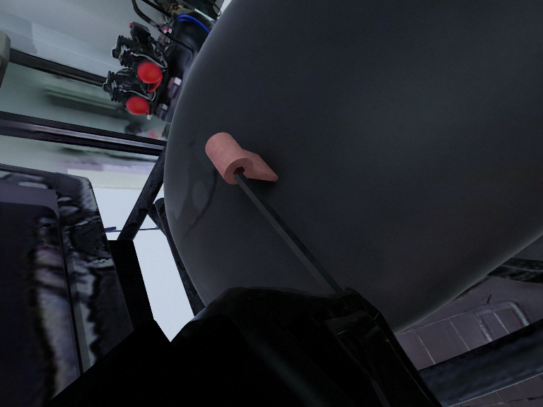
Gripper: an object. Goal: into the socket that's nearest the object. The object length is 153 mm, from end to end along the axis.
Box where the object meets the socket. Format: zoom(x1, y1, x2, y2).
zoom(190, 130, 290, 230)
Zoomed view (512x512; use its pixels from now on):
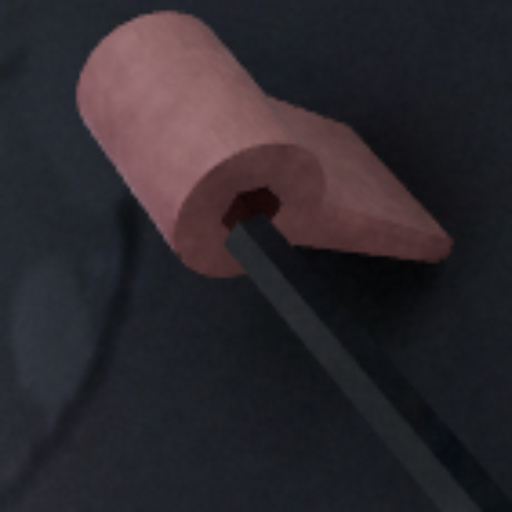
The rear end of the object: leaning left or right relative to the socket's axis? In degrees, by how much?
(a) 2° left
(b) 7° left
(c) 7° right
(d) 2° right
d
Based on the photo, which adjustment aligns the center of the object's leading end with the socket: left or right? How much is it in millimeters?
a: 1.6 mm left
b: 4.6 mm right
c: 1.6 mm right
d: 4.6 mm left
c
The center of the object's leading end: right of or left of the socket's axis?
left
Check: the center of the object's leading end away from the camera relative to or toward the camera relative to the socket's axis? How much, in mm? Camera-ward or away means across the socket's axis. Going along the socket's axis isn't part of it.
2.3 mm toward
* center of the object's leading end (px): (249, 236)
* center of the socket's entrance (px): (252, 212)
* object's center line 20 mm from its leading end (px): (363, 373)
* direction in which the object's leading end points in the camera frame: [-0.56, -0.65, 0.51]
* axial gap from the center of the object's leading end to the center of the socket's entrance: 4.2 mm
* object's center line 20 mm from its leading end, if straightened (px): (355, 378)
